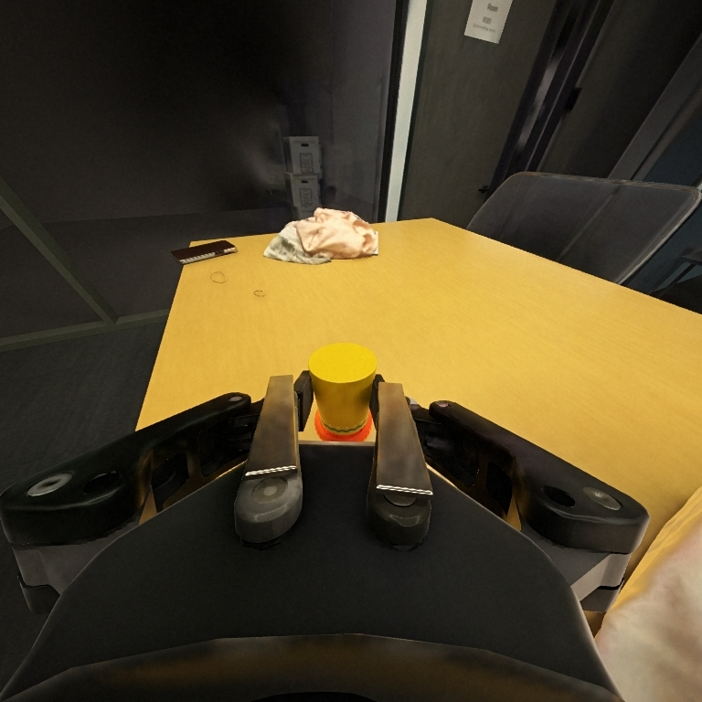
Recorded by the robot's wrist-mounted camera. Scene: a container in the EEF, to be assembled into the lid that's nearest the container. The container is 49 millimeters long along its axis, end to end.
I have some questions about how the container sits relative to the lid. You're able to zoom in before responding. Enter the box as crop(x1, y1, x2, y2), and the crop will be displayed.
crop(250, 300, 470, 520)
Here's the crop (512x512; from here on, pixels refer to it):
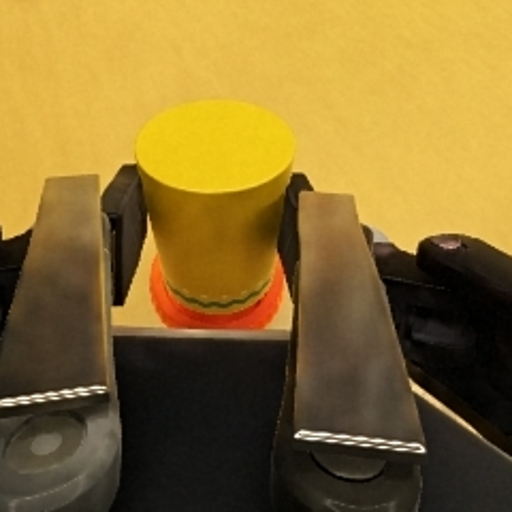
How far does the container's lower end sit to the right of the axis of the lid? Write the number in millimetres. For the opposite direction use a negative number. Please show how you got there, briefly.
Lower end at [218, 267], lid at [217, 270]
Gap along the axis ≈ 24.0 mm
Pushed straight in, it lands at [218, 304]
Its miss has a component of 1.3 px to the right
Scale that way ≈ 2.83 px/mm
Offset = 1.3 / 2.83 = 0.5 mm
Answer: 0.5
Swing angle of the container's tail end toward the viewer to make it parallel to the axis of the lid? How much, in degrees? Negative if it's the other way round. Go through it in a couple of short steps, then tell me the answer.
If it were straight, the container would be seen about 30° from end-on
It's seen about 41° from end-on
Its tail end leans 41 - 30 = 11° away from the viewer, so its lower end points toward the viewer
Answer: 11
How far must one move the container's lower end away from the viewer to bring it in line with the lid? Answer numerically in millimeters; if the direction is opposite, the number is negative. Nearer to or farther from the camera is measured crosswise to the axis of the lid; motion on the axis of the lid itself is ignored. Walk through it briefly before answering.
Lower end at [218, 267], lid at [217, 270]
Gap along the axis ≈ 24.0 mm
Pushed straight in, it lands at [218, 304]
Its miss has a component of 34.4 px toward the viewer
Scale that way ≈ 2.61 px/mm
Offset = 34.4 / 2.61 = 13.2 mm
Answer: 13.2
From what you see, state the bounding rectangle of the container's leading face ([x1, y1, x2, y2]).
[162, 228, 274, 315]
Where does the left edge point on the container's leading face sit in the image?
[162, 269]
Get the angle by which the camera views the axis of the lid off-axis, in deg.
30
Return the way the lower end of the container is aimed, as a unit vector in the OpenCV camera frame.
[0.00, 0.84, 0.54]
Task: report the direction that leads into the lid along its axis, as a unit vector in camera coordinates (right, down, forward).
[-0.02, 0.73, 0.69]
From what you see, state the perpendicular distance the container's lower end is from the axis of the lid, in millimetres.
13.2
